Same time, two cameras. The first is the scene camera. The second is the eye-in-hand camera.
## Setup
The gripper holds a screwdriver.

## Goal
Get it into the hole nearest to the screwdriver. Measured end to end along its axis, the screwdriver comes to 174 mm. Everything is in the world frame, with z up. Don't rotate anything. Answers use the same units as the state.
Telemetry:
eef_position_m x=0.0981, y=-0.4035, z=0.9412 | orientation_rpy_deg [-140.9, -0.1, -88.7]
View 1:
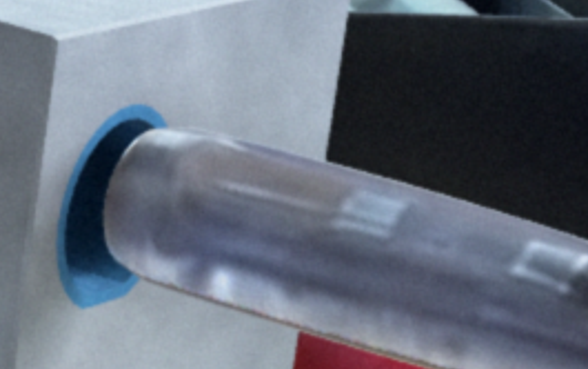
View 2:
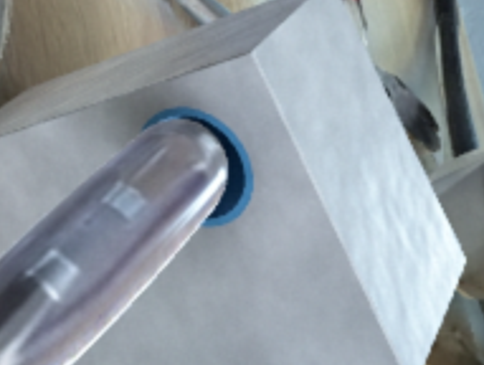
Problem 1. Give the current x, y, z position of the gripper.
x=0.0981, y=-0.4035, z=0.9412
